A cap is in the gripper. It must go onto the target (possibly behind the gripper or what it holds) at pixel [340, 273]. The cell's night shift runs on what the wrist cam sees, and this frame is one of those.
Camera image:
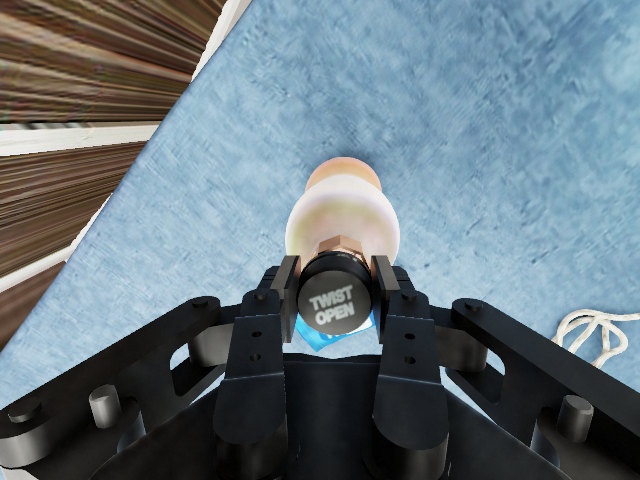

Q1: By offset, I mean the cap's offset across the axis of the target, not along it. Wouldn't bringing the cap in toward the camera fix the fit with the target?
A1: Yes
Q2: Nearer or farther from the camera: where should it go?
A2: nearer
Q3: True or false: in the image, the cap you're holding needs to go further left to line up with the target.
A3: False
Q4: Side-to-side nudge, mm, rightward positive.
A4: 2 mm
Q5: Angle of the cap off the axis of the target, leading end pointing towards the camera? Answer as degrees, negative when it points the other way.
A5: -1
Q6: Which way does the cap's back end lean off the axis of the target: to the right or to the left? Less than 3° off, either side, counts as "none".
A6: none
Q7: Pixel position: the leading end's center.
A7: (335, 285)
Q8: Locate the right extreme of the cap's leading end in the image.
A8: (372, 285)
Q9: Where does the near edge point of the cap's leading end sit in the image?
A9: (335, 250)
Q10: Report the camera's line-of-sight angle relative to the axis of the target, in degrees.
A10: 25
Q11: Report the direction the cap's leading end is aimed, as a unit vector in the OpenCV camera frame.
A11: [0.06, -0.32, 0.95]
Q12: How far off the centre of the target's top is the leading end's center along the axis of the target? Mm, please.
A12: 2 mm
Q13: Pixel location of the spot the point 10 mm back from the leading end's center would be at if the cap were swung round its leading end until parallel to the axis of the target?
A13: (335, 296)
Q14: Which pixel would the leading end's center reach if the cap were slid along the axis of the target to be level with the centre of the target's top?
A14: (335, 283)
